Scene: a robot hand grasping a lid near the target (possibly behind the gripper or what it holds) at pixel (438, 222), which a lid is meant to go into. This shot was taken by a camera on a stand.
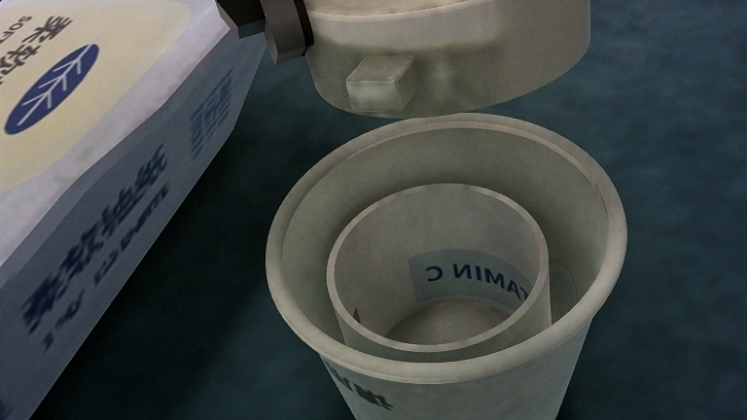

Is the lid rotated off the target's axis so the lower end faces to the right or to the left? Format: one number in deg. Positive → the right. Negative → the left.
2
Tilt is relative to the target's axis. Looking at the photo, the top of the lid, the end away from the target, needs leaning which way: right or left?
right
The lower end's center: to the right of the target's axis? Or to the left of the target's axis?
Right
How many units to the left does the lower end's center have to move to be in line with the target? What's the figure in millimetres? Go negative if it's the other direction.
6.8
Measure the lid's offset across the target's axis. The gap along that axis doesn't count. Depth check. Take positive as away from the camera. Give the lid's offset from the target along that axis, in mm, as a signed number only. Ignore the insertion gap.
+16.6
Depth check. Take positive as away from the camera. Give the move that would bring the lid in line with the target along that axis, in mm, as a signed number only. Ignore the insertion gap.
-16.6
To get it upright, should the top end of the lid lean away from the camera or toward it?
toward
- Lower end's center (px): [448, 53]
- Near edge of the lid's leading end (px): [459, 114]
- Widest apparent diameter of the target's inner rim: 335 px
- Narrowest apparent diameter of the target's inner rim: 237 px
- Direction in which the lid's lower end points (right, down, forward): [0.20, 0.82, 0.53]
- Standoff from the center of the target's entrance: 28.9 mm
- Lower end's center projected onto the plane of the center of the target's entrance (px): [463, 164]
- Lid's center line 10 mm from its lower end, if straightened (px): [442, 8]
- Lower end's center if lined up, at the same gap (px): [419, 111]
